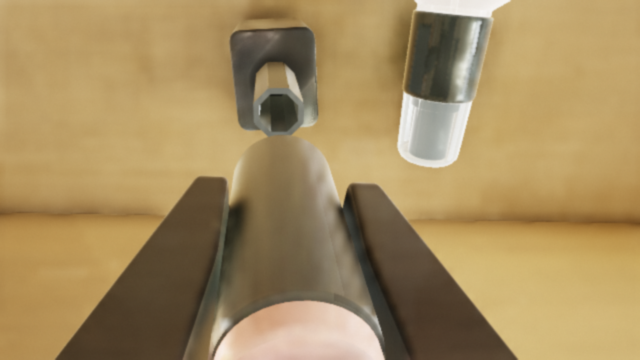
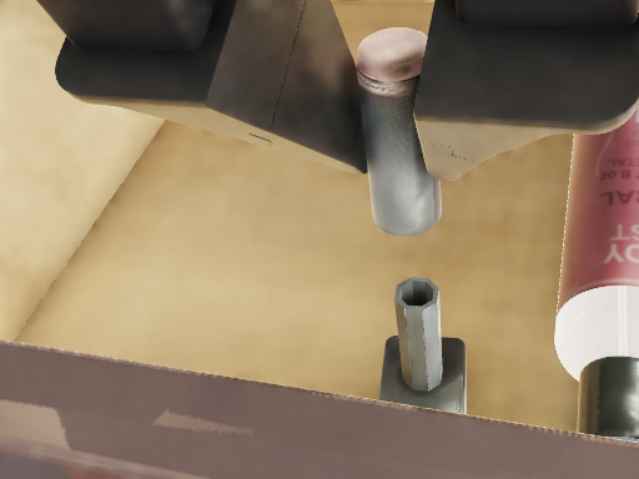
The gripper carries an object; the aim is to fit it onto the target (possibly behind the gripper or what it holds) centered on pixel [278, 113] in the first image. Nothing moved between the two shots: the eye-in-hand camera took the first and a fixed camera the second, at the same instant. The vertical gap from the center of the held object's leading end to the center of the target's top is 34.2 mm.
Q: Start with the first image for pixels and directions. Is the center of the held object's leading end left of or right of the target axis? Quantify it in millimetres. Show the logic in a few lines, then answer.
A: Leading end at (282, 181), target at (278, 113)
Gap along the axis ≈ 34.2 mm
Pushed straight on, it lands at (277, 126)
Its miss has a component of 2.3 px left
Scale that way ≈ 4.14 px/mm
Offset = 2.3 / 4.14 = 0.6 mm
Answer: left, 0.6 mm

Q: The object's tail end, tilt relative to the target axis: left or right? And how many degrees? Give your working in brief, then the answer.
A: Leading end at (282, 181)
30 mm back along its center line: (291, 282)
If it were straight, that would be at (291, 282)
The difference has a component of 0.2 px left
At about 8.62 px/mm, that's 0.2 / 8.62 = 0.0 mm
Its tail end leans asin(0.0 / 30) = 0° that way
Answer: 0 deg

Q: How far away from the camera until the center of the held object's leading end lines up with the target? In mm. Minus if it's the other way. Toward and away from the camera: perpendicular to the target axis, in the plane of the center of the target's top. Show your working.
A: The first image: leading end at (282, 181), target at (278, 113)
The second image: leading end at (407, 212), target at (416, 293)
Let g be the gap along the axis, d the offset away from the first image's camera, and s the offset to the right in the first image
s ≈ -0.5 mm
In the first image it looks 11.8 mm out along the axis: 0.26 g + 0.97 d + 0.01 s = 11.8
In the second image it looks 20.3 mm out along the axis: 0.66 g - 0.75 d - 0.08 s = 20.3
Solving: g = 34.1 mm, d = 3.0 mm
Answer: -3.0
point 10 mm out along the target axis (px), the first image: (280, 124)
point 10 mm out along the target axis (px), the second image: (414, 269)
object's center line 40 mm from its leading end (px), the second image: (396, 74)
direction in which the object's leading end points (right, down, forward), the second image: [0.14, 0.71, 0.69]
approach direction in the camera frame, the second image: [0.14, 0.71, 0.69]
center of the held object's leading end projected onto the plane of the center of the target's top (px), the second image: (414, 301)
